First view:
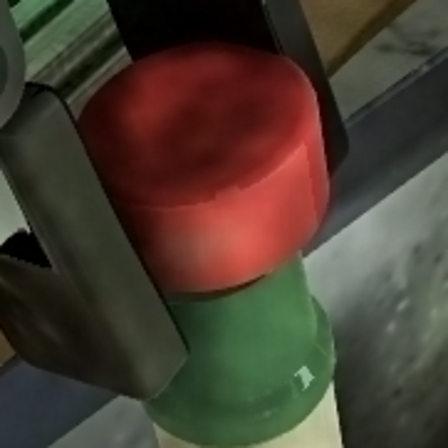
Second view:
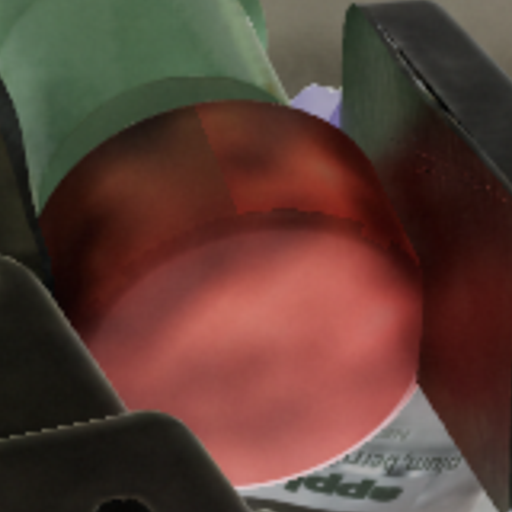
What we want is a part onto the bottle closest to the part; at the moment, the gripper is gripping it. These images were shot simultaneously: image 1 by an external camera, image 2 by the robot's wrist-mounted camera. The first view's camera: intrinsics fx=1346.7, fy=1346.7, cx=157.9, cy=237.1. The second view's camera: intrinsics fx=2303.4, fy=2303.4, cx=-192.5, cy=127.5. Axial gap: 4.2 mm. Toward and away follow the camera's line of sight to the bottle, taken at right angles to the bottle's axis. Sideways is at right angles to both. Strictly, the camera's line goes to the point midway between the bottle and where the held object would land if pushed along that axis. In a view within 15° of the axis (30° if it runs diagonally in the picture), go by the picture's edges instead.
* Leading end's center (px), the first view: (211, 204)
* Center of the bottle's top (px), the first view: (201, 234)
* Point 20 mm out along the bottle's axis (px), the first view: (162, 95)
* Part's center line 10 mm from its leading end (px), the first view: (194, 136)
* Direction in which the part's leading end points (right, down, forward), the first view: [0.20, 0.69, 0.70]
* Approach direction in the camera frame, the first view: [0.22, 0.71, 0.67]
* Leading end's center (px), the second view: (207, 243)
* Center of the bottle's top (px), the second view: (176, 195)
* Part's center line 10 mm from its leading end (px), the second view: (241, 331)
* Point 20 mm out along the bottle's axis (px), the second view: (250, 365)
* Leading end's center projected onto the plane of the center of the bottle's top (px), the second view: (192, 210)
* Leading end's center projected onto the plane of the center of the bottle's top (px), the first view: (218, 231)
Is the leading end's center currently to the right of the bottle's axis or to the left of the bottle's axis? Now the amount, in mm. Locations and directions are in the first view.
2.0 mm right
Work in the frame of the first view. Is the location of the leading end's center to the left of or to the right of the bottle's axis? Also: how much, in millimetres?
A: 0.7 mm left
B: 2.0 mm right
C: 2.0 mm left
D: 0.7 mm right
B
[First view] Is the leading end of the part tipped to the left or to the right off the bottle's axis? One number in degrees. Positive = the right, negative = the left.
-1
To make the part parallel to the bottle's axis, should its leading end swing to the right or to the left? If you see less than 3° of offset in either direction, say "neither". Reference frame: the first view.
neither
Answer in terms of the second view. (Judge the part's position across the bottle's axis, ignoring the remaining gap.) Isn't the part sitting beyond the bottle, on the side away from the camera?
Yes
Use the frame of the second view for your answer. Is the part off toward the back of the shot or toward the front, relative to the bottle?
Toward the back
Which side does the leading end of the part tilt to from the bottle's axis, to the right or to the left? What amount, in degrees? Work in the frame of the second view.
2° right
